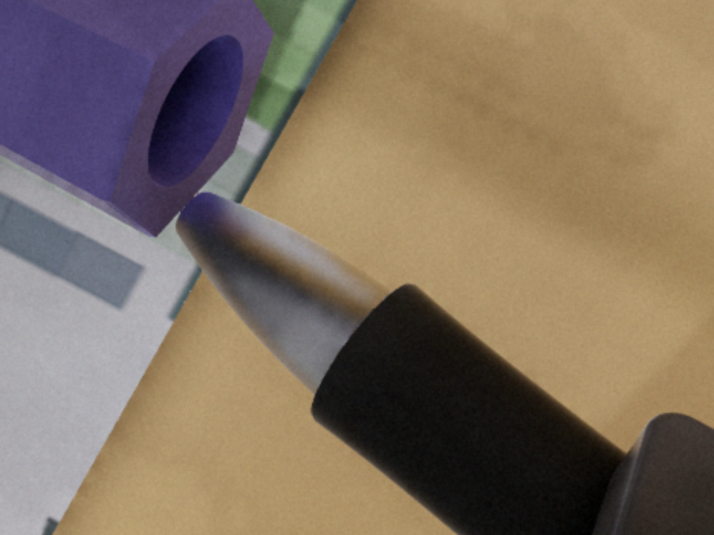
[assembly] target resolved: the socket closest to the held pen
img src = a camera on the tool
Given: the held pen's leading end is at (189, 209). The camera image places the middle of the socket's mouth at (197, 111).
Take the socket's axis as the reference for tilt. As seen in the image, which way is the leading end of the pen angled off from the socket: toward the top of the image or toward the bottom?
top

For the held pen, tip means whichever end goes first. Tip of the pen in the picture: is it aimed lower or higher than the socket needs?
higher

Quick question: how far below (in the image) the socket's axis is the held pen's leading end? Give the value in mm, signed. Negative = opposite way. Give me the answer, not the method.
6.9
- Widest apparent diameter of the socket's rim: 168 px
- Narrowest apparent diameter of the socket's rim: 65 px
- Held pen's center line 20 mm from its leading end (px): (396, 376)
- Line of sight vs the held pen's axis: 69°
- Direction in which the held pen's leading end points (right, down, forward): [-0.75, -0.52, 0.40]
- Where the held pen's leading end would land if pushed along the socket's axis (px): (154, 190)
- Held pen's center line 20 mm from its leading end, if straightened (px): (421, 333)
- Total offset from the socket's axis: 6.9 mm
